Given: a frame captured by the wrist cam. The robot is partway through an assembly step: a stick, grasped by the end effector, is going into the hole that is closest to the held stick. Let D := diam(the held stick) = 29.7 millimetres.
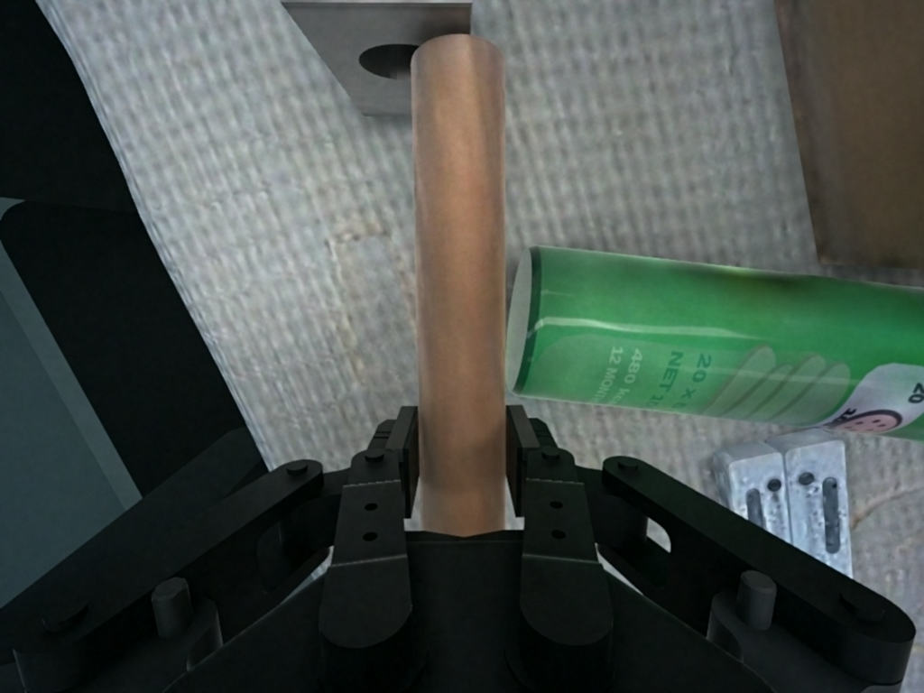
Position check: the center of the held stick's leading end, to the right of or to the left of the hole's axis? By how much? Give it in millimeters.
17.7 mm right

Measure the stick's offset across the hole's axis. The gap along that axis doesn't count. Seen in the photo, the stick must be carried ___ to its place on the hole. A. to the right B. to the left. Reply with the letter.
B

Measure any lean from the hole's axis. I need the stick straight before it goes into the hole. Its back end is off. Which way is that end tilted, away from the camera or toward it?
Toward the camera.

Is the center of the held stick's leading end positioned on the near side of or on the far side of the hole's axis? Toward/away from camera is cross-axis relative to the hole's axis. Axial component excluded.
Near side

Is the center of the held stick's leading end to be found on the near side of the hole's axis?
Yes

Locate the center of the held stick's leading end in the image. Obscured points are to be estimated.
(458, 59)

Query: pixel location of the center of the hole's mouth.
(404, 63)

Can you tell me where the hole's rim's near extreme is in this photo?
(401, 43)

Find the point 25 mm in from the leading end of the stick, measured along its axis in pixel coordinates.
(458, 141)

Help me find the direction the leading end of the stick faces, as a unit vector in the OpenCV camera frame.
[-0.01, -1.00, -0.10]

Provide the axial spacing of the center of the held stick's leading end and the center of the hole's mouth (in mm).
3.1

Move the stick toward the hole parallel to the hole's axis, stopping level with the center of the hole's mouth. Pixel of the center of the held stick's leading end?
(458, 48)

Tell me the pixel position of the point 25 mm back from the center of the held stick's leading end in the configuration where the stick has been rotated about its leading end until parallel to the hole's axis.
(457, 143)
